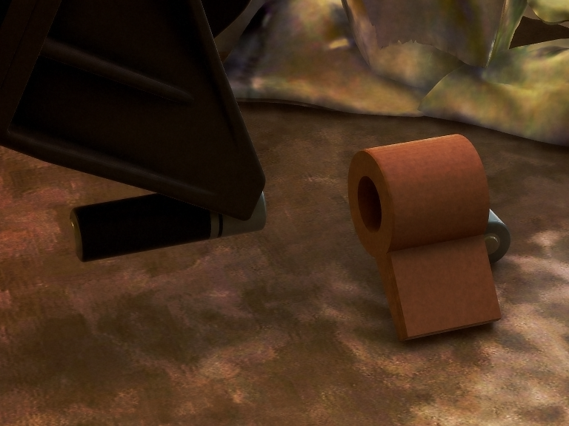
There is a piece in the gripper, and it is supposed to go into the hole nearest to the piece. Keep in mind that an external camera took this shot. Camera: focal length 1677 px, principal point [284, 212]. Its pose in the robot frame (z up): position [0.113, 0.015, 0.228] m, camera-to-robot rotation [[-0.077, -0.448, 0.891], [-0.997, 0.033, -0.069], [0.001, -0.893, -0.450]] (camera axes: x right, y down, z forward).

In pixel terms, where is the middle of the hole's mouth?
[369, 204]
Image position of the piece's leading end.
[262, 202]
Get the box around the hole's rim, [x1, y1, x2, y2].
[357, 175, 381, 233]
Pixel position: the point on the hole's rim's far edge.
[358, 206]
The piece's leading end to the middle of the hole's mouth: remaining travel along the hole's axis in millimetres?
28.9 mm
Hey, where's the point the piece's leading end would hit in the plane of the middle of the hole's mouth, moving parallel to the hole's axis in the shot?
[364, 184]
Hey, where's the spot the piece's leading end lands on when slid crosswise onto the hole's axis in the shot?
[267, 222]
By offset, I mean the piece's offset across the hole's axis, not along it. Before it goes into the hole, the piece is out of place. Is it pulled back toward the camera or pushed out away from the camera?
Pushed out
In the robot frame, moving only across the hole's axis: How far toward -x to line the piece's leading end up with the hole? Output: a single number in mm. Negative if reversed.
3.6
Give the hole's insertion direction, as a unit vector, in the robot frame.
[0.29, -0.96, 0.00]
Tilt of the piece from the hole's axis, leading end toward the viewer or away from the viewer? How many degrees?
toward, 1°
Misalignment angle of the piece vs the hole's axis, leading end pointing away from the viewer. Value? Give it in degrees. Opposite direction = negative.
-1
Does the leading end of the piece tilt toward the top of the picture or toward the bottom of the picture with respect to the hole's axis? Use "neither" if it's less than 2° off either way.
neither
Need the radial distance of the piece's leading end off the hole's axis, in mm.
5.6 mm
